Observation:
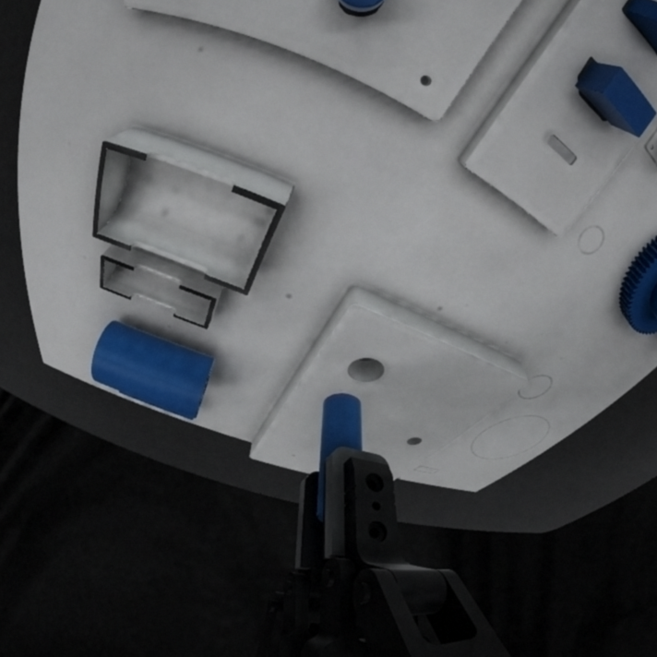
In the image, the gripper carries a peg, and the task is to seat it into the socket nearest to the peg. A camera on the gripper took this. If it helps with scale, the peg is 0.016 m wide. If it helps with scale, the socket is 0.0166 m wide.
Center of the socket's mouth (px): [365, 370]
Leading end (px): [342, 404]
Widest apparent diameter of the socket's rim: 36 px
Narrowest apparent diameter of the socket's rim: 24 px
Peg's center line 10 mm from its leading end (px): [341, 424]
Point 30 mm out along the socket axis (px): [367, 426]
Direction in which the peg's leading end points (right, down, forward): [0.02, -0.68, 0.73]
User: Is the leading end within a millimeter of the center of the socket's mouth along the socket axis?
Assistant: No
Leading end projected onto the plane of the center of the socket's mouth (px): [343, 367]
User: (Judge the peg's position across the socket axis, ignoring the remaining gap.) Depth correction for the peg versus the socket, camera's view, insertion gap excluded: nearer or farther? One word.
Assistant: farther
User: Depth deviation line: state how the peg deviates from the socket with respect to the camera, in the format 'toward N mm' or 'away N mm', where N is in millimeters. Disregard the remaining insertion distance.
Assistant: toward 2.6 mm
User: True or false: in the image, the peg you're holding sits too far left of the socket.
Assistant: True
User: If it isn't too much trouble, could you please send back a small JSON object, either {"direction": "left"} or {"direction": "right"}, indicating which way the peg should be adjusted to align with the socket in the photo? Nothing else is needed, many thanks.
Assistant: {"direction": "right"}
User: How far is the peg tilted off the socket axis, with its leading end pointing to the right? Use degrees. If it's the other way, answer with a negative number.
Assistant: -1
